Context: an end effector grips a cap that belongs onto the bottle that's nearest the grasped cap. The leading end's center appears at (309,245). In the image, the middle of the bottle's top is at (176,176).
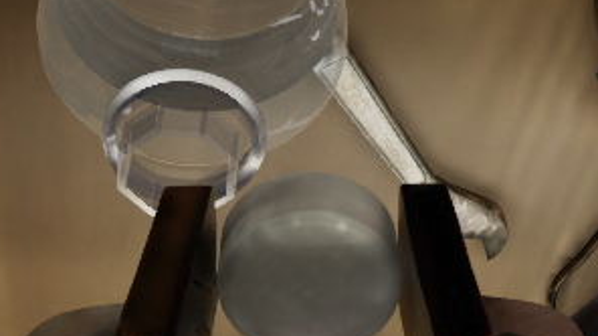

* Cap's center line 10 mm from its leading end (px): (309,290)
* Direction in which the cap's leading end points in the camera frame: [-0.04, -0.53, 0.85]
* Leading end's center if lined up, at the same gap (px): (162,289)
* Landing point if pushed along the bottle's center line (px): (306,133)
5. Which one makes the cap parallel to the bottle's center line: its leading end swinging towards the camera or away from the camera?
Towards
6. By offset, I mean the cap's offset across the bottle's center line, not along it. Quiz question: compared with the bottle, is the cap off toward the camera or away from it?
Toward it
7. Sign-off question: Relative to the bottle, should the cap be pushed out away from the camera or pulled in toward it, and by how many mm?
Out away from the camera, 11.1 mm
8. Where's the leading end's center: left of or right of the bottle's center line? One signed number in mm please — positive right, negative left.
+21.6
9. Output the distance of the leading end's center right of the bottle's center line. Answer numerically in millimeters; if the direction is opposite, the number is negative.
+21.6
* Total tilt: 7°
